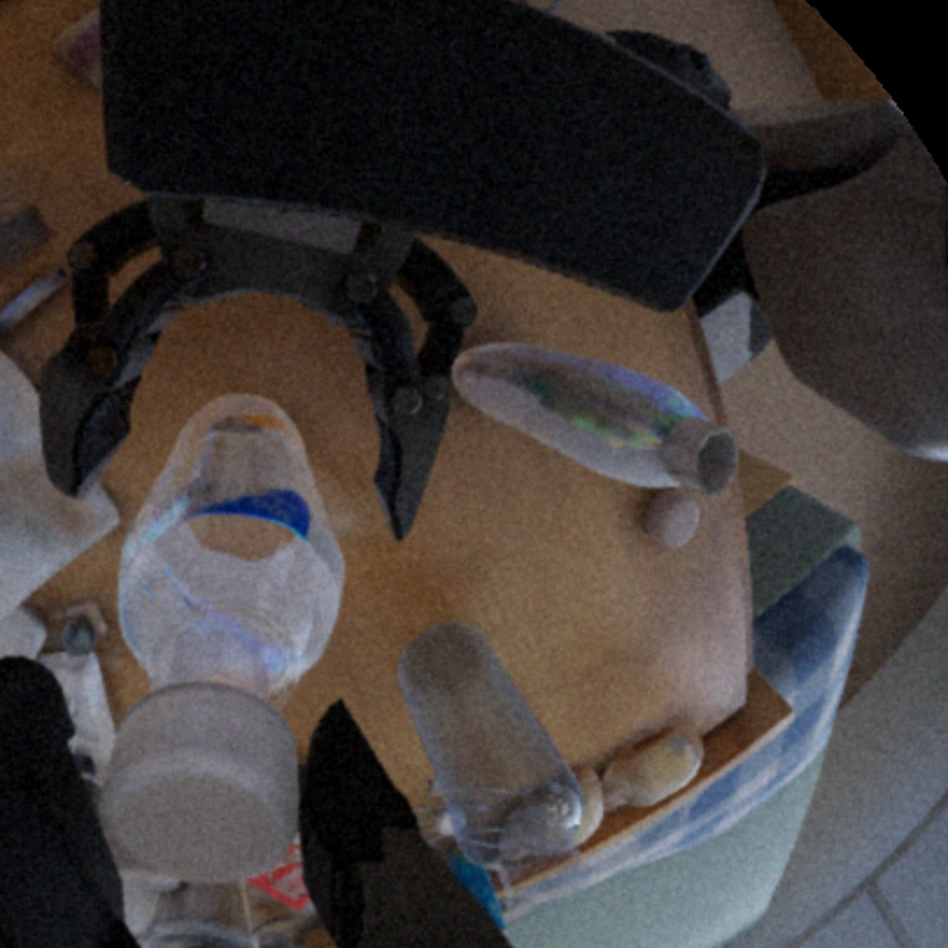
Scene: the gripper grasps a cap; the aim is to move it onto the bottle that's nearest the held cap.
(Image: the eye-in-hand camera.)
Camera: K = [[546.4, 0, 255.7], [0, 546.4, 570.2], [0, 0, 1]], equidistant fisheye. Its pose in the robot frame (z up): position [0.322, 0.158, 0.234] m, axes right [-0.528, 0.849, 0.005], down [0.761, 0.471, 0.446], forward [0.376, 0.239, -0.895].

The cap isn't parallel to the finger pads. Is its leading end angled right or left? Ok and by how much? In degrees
0°

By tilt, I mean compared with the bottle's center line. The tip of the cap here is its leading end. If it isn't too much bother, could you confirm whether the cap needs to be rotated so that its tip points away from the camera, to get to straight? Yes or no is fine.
No

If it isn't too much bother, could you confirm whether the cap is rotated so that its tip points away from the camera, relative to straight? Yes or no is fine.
Yes

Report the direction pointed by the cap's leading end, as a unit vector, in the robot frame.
[0.06, 0.04, -1.00]

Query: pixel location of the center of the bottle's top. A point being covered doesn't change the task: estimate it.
(208, 717)

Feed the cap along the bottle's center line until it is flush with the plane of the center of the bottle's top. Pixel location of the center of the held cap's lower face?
(211, 694)

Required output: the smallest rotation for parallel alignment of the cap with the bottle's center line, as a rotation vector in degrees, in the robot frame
[-2, 3, 0]

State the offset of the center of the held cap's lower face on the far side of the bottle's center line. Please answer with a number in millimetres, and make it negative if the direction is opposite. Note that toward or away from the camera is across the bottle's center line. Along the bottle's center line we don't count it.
-6.1

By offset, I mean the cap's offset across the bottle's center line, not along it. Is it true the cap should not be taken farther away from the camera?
No

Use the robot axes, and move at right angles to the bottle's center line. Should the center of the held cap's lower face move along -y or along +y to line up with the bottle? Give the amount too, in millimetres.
2.4 mm +y

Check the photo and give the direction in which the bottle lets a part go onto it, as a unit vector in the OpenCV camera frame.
[0.00, -0.45, 0.90]

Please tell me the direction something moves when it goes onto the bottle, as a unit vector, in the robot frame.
[0.00, 0.00, -1.00]

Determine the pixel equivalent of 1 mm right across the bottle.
5.2

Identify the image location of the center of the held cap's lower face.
(205, 753)

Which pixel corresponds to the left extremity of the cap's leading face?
(116, 741)

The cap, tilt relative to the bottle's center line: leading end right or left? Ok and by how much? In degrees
1° right

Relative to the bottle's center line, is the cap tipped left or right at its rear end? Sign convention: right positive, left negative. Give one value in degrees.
-1

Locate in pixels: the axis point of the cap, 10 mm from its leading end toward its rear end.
(201, 796)

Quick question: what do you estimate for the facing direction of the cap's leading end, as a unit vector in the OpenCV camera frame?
[0.00, -0.38, 0.92]

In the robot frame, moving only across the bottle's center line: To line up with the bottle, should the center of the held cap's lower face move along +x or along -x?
+x
